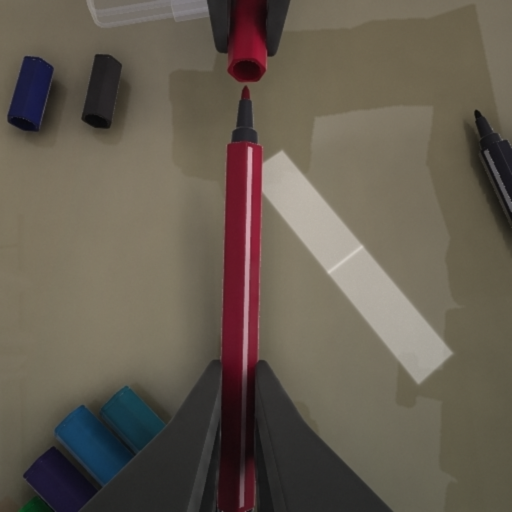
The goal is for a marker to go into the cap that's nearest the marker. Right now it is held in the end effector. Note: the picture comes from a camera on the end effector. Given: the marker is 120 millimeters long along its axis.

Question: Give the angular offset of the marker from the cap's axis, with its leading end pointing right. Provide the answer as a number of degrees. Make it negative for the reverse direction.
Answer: -1
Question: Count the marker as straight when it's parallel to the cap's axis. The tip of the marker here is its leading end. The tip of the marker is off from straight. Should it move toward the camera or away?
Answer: away
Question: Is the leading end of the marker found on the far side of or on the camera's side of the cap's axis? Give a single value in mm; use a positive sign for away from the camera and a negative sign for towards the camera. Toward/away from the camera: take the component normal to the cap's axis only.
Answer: -3.9
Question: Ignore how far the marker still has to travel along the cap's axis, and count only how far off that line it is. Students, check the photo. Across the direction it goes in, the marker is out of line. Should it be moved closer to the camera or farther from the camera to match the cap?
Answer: Farther
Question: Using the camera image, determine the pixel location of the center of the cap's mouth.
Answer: [246, 71]
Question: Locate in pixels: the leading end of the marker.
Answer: [245, 85]
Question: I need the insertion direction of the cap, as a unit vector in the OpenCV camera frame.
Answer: [0.03, -0.97, 0.22]
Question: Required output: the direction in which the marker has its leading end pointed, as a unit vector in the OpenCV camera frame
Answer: [0.02, -1.00, 0.03]
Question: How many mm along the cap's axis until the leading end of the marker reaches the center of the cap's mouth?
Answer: 7.7 mm
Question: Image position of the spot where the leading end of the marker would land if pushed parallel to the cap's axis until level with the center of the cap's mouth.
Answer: [246, 61]
